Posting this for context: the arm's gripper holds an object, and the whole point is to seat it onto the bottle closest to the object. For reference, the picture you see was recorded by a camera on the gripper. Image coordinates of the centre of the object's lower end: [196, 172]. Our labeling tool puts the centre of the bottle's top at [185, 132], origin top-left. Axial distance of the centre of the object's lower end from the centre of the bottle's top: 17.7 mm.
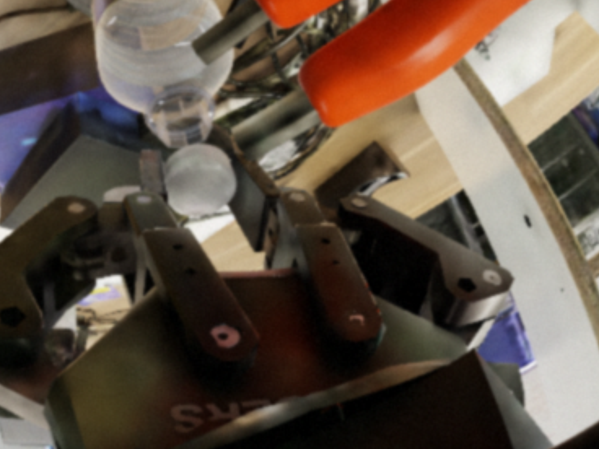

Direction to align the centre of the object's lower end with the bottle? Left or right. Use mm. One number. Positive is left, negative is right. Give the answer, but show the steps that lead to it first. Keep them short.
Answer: Leading end at [196, 172], bottle at [185, 132]
Gap along the axis ≈ 17.7 mm
Pushed straight on, it lands at [187, 136]
Its miss has a component of 1.5 px right
Scale that way ≈ 2.53 px/mm
Offset = 1.5 / 2.53 = 0.6 mm
Answer: 0.6
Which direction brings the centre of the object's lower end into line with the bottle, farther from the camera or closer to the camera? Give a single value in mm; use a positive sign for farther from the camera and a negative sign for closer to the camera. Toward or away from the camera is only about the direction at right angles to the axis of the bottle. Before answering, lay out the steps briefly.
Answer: Leading end at [196, 172], bottle at [185, 132]
Gap along the axis ≈ 17.7 mm
Pushed straight on, it lands at [187, 136]
Its miss has a component of 4.4 px farther from the camera
Scale that way ≈ 1.54 px/mm
Offset = 4.4 / 1.54 = 2.9 mm
Answer: -2.9
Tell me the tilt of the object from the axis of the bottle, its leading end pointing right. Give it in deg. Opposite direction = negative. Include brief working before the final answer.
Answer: Leading end at [196, 172]
10 mm back along its center line: [200, 190]
If it were straight, that would be at [201, 195]
The difference has a component of 0.0 px right
At about 2.79 px/mm, that's 0.0 / 2.79 = 0.0 mm
Its back end leans asin(0.0 / 10) = 0° that way
Answer: 0
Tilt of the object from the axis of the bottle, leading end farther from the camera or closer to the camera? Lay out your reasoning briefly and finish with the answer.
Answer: If it were straight, the object would be seen about 58° from end-on
It's seen about 42° from end-on
Its back end leans 58 - 42 = 16° closer to the camera, so its leading end points farther from the camera
Answer: Farther
